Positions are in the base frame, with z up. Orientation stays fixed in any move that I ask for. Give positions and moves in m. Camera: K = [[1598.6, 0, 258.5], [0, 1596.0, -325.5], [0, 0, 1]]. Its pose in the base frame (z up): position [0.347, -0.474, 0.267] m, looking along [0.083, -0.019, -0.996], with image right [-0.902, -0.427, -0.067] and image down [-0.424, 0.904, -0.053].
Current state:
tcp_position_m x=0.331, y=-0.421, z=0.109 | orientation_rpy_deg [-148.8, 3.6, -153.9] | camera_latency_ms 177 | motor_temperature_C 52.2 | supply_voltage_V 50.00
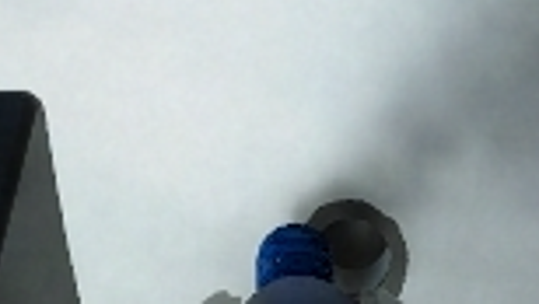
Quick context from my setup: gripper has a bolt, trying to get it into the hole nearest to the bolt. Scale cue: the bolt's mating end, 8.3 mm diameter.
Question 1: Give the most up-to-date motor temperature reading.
52.2 C
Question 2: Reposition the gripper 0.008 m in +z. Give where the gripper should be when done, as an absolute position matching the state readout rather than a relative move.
x=0.331, y=-0.421, z=0.117
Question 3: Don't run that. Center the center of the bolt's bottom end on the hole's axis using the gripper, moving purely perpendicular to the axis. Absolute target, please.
x=0.325, y=-0.423, z=0.109
